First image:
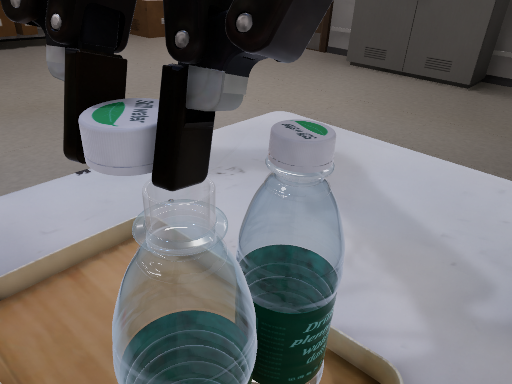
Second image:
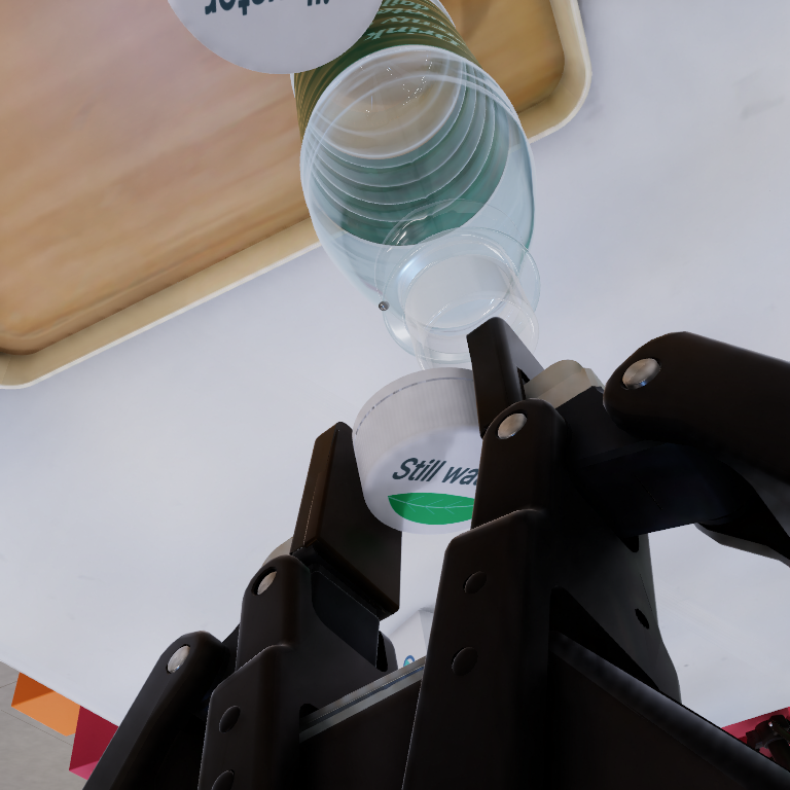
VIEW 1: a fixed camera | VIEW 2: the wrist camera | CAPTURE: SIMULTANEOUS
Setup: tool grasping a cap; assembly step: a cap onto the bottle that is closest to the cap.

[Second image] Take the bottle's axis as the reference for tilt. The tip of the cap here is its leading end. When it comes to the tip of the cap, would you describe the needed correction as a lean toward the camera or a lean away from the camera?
Away
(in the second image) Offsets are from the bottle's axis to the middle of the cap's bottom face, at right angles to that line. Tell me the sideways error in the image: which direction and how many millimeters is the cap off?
Left, 13.4 mm
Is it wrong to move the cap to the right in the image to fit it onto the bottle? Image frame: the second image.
No
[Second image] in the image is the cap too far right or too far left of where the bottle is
too far left
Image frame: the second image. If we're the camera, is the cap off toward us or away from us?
away from us
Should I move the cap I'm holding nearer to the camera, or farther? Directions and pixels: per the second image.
I should move it nearer.
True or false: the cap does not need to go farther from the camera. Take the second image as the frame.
True
